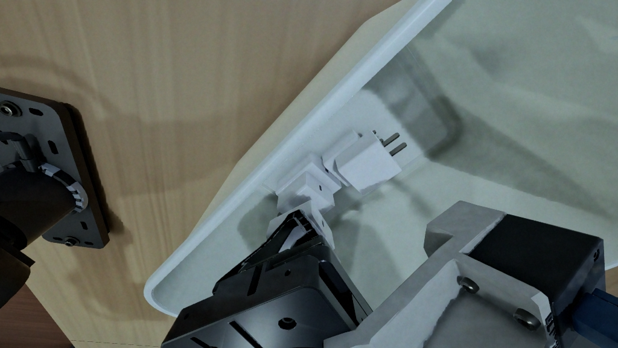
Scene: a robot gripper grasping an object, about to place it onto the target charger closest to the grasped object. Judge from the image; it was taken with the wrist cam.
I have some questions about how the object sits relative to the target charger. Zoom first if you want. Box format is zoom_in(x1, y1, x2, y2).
zoom_in(230, 150, 370, 290)
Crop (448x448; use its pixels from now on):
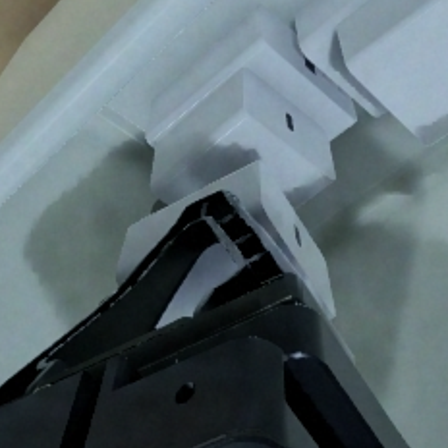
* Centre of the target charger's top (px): [242, 188]
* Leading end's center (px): [228, 241]
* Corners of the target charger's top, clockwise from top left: [149, 195], [246, 113], [336, 182], [239, 253]
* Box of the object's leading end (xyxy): [129, 156, 325, 318]
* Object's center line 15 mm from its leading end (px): [227, 274]
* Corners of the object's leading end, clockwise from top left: [129, 224], [260, 156], [325, 258], [199, 318]
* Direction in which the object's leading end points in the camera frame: [-0.02, -0.35, 0.94]
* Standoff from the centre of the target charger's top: 19.9 mm
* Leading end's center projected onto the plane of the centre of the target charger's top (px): [229, 192]
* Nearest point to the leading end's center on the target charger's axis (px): [243, 237]

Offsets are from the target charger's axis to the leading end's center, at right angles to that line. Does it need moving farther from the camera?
No.

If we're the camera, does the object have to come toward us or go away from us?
toward us

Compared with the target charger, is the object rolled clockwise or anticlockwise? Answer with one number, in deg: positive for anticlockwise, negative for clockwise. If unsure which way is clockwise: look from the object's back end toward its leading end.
-16

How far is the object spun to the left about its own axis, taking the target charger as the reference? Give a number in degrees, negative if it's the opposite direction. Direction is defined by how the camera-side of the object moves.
-16

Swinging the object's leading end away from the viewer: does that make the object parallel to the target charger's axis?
No

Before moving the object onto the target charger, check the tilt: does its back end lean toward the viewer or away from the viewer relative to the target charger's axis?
Toward

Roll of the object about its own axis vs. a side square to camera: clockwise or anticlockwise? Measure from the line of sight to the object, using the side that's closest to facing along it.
Anticlockwise

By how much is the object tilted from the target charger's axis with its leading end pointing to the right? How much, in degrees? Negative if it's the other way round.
1
